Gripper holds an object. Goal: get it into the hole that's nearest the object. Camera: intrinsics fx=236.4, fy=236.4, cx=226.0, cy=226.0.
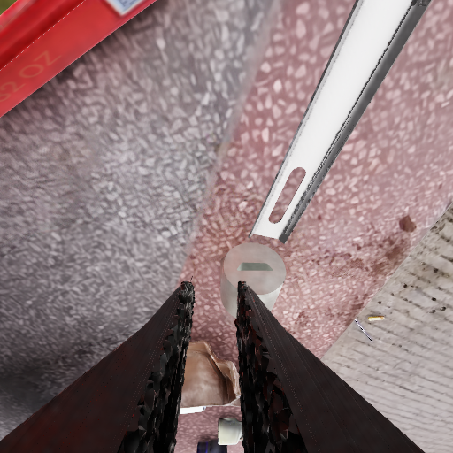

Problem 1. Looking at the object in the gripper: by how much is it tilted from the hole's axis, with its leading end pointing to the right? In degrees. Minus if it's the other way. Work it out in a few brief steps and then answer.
Leading end at [266, 238]
50 mm back along its center line: [310, 152]
If it were straight, that would be at [288, 154]
The difference has a component of 22.1 px to the right
At about 2.52 px/mm, that's 22.1 / 2.52 = 8.8 mm
Its rear end leans asin(8.8 / 50) = 10° that way, so its leading end points to the left
Answer: -10
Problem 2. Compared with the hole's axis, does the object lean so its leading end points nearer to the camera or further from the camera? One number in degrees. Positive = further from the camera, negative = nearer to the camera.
-9
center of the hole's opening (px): [254, 266]
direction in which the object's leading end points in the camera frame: [-0.27, 0.74, 0.61]
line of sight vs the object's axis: 54°
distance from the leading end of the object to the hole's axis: 2.7 mm
